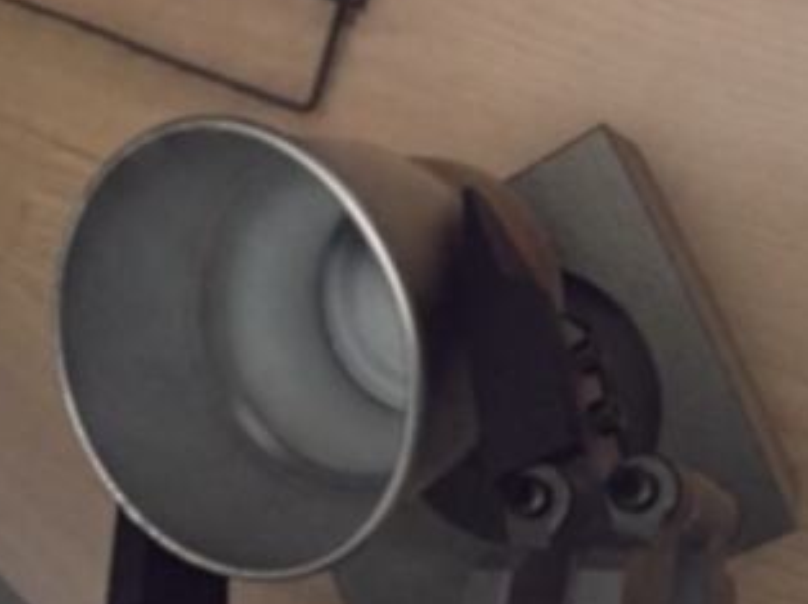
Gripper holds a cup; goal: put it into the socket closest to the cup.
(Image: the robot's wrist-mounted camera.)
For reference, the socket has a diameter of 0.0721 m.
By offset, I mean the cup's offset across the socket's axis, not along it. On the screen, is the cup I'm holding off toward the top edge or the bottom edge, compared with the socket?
top
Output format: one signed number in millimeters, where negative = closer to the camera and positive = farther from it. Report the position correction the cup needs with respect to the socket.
-13.8
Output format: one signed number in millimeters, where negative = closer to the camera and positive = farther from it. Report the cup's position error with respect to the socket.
13.8
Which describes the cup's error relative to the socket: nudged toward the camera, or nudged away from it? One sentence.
It's nudged away from the camera.
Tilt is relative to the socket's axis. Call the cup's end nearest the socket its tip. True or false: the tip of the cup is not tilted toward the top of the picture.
False
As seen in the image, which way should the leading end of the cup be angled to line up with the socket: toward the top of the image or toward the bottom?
bottom
